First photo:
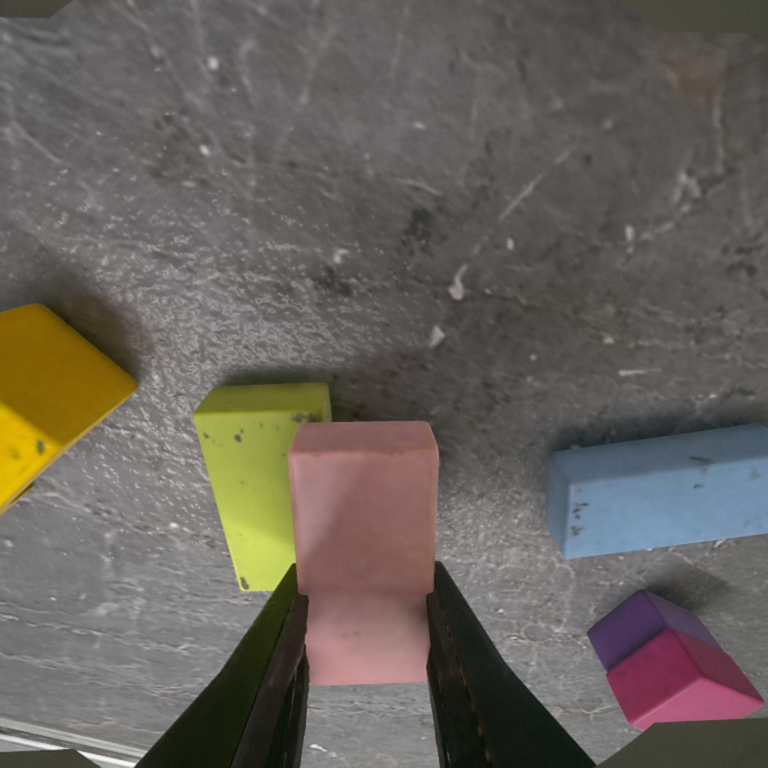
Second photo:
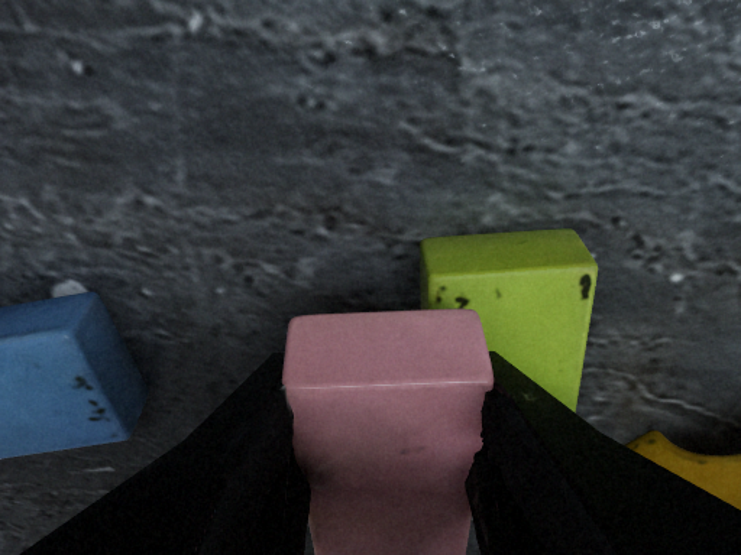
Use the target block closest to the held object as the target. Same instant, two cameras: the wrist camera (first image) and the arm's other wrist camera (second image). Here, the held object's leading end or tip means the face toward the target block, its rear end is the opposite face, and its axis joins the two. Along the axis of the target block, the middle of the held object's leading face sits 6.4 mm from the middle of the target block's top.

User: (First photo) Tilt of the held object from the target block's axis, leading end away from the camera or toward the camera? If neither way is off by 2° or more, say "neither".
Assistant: Away

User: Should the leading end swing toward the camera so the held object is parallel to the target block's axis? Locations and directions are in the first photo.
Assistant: Yes

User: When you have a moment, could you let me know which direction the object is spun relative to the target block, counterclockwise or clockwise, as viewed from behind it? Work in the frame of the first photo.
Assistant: Clockwise

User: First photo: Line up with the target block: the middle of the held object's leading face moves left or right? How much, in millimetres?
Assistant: Left, 24 mm

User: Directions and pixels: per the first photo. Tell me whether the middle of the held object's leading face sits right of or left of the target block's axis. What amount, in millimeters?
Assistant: Right, 24 mm
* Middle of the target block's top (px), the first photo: (274, 513)
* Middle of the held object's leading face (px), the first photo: (366, 533)
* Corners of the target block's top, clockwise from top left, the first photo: (187, 413), (321, 408), (341, 589), (238, 595)
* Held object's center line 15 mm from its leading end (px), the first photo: (365, 580)
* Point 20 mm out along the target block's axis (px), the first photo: (254, 581)
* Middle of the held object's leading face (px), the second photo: (386, 426)
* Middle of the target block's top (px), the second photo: (505, 401)
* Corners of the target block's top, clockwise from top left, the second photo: (426, 276), (602, 264), (565, 497), (431, 505)
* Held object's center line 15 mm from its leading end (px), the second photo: (390, 500)
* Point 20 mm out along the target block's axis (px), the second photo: (530, 484)
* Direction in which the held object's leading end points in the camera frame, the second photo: [-0.03, -0.64, 0.77]
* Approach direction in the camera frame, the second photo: [-0.02, -0.52, 0.85]
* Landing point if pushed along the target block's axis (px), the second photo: (384, 402)
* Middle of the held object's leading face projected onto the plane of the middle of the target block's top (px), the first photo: (366, 514)

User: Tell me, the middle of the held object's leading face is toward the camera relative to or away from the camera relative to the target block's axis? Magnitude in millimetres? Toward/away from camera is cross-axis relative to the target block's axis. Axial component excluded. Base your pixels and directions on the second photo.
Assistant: Toward, 5 mm

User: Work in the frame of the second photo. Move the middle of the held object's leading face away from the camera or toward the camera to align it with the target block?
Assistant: Away
